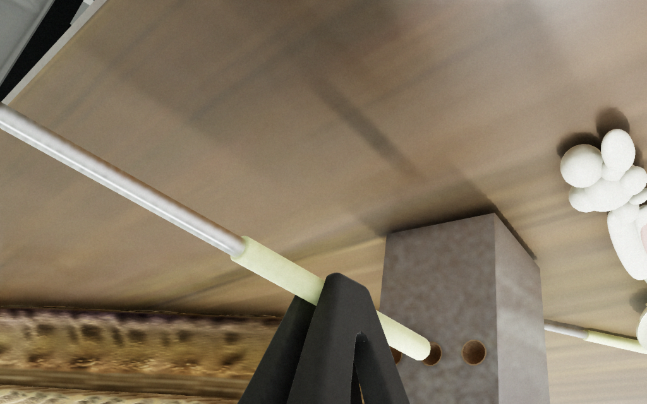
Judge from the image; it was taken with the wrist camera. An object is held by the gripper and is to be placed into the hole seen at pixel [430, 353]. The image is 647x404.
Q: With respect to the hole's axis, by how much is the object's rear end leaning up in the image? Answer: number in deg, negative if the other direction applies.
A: -2

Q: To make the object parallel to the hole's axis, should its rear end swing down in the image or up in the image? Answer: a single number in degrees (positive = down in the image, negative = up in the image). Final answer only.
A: -2

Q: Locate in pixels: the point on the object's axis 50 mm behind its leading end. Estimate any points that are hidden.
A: [324, 295]

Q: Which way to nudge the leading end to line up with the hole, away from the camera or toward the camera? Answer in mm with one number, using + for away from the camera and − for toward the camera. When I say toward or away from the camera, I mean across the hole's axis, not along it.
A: 10.0

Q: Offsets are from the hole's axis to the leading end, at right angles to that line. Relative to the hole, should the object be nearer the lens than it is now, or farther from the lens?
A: Farther

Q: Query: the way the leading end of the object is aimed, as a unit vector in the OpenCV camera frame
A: [0.63, 0.47, 0.62]

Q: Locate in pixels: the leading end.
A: [423, 350]

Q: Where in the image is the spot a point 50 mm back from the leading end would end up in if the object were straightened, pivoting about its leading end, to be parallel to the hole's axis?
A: [329, 292]

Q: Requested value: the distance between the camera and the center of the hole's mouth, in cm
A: 19.1 cm

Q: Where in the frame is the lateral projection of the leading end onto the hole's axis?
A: [401, 335]

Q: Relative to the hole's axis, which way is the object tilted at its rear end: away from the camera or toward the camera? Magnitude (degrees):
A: Away, 1°

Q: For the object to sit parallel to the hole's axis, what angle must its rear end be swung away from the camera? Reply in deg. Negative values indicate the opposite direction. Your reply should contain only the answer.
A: -1

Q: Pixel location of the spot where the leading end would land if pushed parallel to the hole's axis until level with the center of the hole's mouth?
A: [452, 368]

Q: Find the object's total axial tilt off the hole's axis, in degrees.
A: 2°
